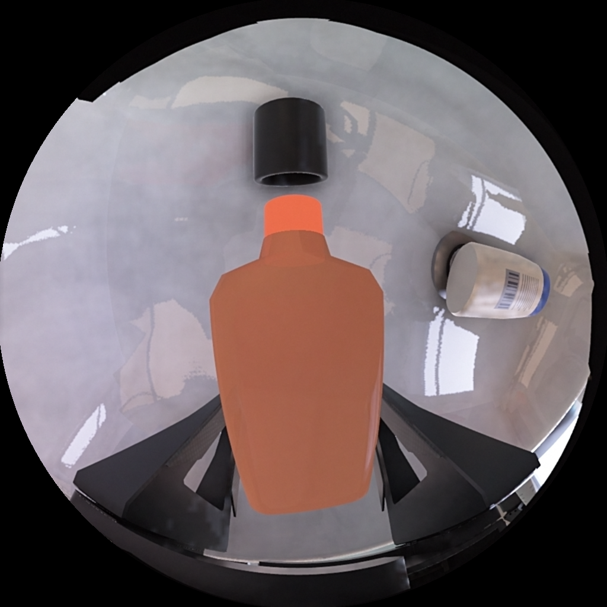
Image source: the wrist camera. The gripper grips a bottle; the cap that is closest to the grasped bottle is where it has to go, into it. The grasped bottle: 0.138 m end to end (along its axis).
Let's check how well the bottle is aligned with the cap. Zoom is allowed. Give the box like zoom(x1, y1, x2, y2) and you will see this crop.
zoom(120, 100, 450, 430)
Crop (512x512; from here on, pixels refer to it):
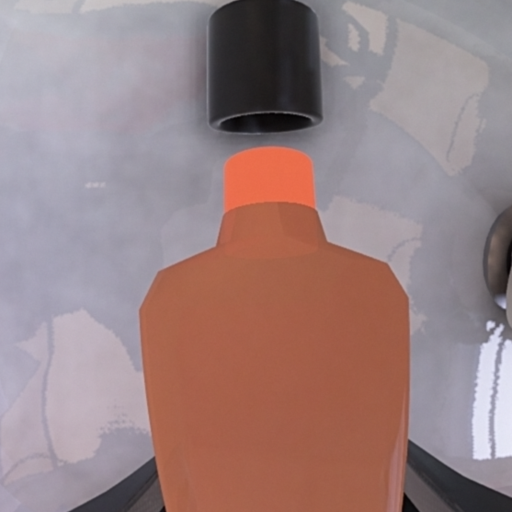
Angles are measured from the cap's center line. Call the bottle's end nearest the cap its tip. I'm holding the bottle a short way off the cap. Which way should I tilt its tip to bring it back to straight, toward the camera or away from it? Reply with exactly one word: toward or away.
toward
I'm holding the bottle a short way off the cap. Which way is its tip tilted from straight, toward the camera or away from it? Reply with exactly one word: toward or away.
away
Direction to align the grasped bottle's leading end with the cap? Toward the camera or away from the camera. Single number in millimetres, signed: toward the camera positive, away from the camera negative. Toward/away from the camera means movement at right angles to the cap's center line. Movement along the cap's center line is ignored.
-2.2
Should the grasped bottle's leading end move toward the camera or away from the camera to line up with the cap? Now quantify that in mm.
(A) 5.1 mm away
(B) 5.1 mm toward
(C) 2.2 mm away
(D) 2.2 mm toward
C
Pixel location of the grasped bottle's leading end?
x=268, y=166
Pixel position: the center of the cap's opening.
x=265, y=124
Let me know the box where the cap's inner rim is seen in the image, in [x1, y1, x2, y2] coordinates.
[219, 113, 312, 132]
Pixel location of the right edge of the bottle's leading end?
x=312, y=165
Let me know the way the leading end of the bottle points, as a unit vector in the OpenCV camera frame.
[-0.05, -1.00, -0.02]
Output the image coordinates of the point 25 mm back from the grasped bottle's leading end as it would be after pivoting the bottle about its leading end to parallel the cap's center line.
x=272, y=258
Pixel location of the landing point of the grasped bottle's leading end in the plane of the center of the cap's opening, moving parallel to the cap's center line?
x=266, y=122
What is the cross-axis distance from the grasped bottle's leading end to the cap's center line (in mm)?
2.2
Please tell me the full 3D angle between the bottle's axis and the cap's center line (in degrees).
20
